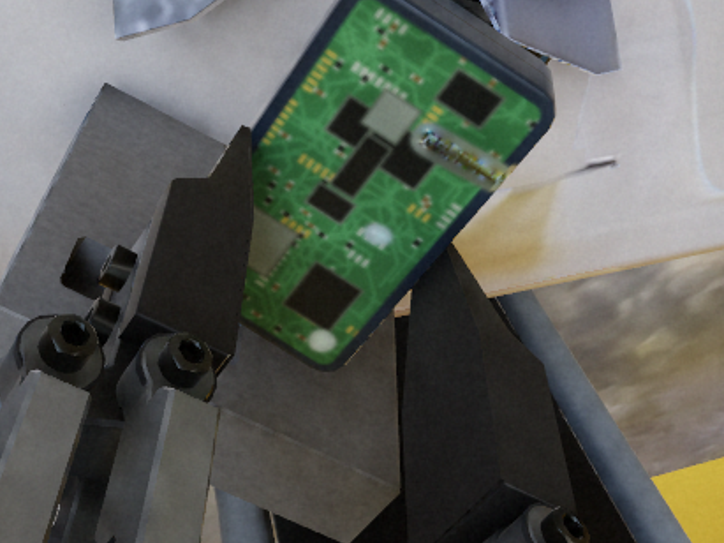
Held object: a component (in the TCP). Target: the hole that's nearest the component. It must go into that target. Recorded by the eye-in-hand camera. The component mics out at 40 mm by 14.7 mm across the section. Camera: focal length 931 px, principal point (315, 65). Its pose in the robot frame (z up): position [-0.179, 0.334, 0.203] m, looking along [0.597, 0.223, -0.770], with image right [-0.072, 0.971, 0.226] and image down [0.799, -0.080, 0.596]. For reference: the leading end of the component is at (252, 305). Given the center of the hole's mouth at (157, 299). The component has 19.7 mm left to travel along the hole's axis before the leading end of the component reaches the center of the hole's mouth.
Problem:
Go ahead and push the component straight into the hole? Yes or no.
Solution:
No. Twist the component 9° anticlockwise, as seen from its tail end. Shift the component 16 mm to the left and 7 mm further from the camera. Then guide it straight in.
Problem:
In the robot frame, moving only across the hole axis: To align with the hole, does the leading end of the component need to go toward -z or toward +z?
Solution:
-z
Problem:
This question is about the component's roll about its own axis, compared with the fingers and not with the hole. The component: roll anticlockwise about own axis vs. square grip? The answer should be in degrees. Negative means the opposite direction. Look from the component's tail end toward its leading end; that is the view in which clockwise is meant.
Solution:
-10
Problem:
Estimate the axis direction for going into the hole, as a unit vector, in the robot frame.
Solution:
[0.89, -0.46, 0.00]
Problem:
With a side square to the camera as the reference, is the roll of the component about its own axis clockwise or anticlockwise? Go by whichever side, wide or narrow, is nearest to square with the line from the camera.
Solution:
anticlockwise
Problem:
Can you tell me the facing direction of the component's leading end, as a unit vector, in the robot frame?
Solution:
[0.88, -0.47, 0.01]
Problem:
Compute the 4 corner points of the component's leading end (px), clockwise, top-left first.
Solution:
(184, 234), (336, 330), (323, 380), (160, 277)
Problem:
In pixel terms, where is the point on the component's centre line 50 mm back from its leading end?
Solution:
(393, 120)
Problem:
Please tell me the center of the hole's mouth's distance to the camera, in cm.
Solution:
20.7 cm
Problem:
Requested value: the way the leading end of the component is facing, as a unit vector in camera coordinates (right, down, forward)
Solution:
[-0.52, 0.75, 0.42]
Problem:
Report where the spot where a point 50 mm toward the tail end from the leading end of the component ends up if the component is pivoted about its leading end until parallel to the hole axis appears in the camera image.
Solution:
(392, 121)
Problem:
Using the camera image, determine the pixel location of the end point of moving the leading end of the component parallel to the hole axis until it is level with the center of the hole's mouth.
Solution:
(205, 366)
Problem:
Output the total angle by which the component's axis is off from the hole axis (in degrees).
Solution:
0°
